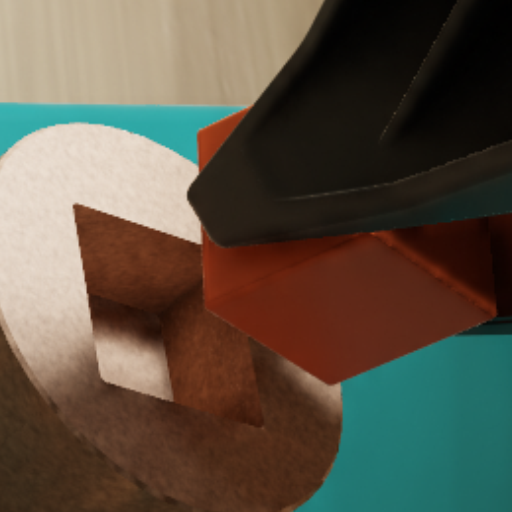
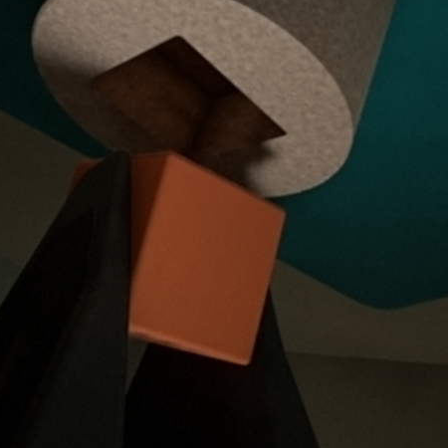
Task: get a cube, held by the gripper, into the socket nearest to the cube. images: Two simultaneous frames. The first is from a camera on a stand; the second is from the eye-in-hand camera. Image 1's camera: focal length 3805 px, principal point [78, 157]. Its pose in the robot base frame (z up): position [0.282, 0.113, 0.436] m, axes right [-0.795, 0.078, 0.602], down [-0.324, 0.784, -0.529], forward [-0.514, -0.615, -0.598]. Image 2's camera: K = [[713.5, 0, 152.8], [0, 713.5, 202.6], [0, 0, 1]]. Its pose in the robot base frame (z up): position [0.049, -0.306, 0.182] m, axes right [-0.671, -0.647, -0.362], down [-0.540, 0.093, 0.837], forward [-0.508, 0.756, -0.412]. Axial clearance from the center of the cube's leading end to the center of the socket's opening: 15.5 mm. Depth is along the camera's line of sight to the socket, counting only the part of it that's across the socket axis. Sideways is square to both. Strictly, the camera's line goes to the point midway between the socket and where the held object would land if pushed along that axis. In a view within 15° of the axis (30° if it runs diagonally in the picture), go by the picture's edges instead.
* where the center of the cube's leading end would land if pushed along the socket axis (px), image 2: [206, 119]
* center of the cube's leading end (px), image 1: [261, 259]
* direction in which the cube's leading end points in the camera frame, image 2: [0.27, -0.94, 0.21]
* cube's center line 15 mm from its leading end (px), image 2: [158, 259]
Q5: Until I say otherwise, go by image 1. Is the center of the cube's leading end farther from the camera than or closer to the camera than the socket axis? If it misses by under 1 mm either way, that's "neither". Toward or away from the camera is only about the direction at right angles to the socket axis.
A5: farther
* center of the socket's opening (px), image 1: [168, 315]
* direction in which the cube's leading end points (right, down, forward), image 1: [-0.77, 0.37, 0.53]
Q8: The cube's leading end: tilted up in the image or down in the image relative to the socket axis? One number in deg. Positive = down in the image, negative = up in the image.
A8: -13
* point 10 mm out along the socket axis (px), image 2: [165, 147]
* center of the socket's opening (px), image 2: [183, 106]
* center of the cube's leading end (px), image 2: [179, 184]
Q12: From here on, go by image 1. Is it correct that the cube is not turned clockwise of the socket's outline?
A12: No
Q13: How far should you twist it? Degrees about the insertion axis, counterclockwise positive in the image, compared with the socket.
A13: +3
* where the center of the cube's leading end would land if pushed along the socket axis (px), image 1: [194, 314]
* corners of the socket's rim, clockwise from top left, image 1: [71, 201], [232, 254], [265, 429], [101, 380]
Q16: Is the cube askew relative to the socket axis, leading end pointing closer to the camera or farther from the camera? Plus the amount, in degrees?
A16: 5 deg closer
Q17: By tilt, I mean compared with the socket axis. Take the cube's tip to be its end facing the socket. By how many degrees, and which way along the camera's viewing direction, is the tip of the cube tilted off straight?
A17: 5° toward the camera
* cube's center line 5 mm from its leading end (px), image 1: [289, 247]
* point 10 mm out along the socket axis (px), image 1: [212, 280]
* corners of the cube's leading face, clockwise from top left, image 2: [76, 159], [172, 148], [288, 209], [185, 210]
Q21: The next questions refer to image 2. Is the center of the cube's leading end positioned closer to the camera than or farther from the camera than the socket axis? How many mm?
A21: 1 mm farther
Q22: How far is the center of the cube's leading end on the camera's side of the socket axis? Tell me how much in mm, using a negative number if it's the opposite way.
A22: -1
